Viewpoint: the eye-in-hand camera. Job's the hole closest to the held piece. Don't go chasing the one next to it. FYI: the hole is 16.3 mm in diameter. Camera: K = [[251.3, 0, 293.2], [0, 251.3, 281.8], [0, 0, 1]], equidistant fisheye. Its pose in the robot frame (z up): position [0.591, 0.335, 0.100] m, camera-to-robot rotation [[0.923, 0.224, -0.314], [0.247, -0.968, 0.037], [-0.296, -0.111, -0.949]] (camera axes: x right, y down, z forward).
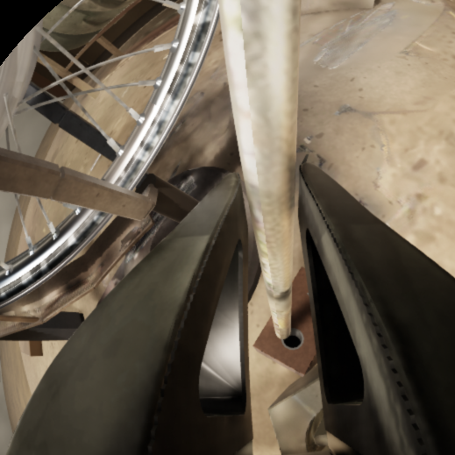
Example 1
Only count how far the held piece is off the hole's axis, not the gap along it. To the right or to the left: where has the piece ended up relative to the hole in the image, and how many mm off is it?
To the left, 8.4 mm

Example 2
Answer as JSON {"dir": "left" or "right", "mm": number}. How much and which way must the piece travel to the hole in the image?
{"dir": "right", "mm": 8.4}

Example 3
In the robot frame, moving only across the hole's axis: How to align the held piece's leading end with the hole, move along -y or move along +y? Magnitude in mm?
-y, 3.5 mm

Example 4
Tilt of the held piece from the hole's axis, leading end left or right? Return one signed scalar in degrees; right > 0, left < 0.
-1

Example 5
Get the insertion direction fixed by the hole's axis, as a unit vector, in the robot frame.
[-0.20, -0.38, -0.90]

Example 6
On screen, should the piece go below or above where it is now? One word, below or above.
below

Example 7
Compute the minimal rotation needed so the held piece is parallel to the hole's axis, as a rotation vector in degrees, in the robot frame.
[0, -1, 0]
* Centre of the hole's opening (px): (292, 338)
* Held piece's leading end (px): (283, 331)
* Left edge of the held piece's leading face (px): (275, 331)
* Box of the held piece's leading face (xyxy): [275, 324, 290, 339]
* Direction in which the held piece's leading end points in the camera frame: [-0.02, 0.41, 0.91]

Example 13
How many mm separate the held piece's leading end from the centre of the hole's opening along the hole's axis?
Can't tell exactly from nearly end-on: about 0 to 17 mm. A look from the side would help.
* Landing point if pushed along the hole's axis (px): (283, 332)
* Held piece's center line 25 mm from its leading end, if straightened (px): (282, 324)
